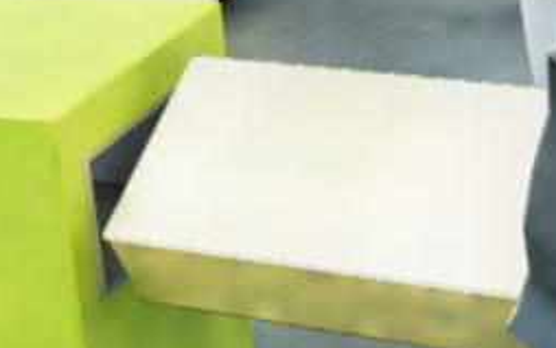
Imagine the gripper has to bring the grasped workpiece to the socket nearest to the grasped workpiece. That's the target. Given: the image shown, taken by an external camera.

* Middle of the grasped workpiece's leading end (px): [165, 176]
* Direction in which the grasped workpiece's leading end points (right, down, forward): [-0.90, -0.16, 0.40]
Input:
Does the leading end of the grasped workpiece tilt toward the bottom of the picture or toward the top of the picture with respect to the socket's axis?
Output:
Up
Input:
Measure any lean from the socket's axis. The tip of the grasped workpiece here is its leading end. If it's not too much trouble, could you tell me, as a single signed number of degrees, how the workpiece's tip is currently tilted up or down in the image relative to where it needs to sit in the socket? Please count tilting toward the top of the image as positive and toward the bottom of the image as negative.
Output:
+3°
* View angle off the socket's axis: 64°
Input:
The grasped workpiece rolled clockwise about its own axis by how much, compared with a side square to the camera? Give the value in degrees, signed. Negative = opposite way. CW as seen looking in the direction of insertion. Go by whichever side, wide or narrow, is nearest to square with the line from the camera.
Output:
+36
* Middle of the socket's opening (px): [154, 178]
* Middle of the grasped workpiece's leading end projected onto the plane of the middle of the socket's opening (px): [135, 174]
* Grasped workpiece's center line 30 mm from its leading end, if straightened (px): [441, 196]
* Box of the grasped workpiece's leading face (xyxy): [99, 52, 223, 302]
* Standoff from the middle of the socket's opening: 3.4 mm
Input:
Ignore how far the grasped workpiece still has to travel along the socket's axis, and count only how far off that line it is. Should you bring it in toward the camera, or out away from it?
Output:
Out away from it
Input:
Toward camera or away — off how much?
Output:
4.6 mm toward the camera.
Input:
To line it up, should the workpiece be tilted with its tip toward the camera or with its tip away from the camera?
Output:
Tilt it 4° with its tip toward the camera.
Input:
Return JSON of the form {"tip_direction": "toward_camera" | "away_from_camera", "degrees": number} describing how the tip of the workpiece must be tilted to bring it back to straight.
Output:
{"tip_direction": "toward_camera", "degrees": 4}
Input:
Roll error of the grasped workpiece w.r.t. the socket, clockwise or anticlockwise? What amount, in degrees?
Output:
Anticlockwise, 30°
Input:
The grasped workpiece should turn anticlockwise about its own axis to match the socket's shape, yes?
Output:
No
